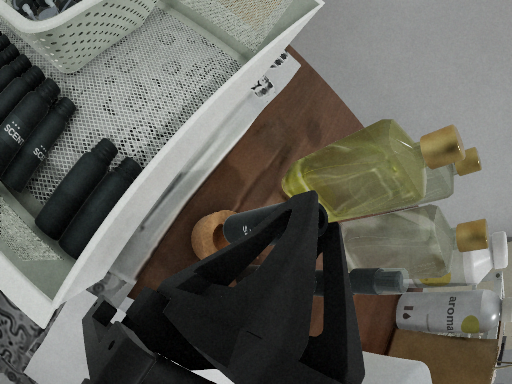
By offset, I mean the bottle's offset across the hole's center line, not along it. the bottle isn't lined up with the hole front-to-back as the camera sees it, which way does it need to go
forward, toward the camera
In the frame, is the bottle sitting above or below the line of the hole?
Above
